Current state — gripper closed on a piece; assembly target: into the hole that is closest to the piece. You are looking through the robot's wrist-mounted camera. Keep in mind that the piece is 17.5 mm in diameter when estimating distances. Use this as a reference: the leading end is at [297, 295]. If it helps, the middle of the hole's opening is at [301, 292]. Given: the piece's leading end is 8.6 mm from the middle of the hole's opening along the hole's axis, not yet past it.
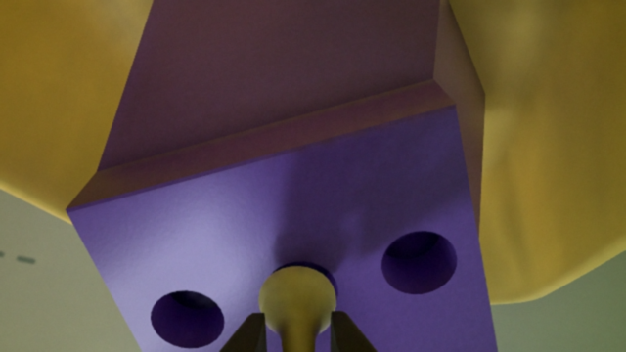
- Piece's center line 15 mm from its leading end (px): [297, 345]
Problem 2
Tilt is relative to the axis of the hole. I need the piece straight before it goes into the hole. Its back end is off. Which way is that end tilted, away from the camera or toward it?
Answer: Away from the camera.
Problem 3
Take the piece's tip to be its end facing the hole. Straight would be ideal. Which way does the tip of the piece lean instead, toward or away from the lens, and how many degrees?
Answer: Toward the lens, 3°
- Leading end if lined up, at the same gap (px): [301, 315]
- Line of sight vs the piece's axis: 41°
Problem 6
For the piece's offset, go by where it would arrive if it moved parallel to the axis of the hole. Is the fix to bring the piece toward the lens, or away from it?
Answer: Away from the lens, 5.6 mm.
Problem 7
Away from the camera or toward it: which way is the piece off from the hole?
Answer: toward
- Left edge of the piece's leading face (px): [259, 296]
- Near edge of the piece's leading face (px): [297, 265]
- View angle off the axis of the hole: 37°
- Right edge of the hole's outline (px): [338, 292]
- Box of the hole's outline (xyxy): [264, 261, 338, 321]
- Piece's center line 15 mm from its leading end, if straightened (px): [297, 341]
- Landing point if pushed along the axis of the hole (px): [297, 273]
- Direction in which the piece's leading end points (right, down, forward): [-0.03, -0.47, 0.88]
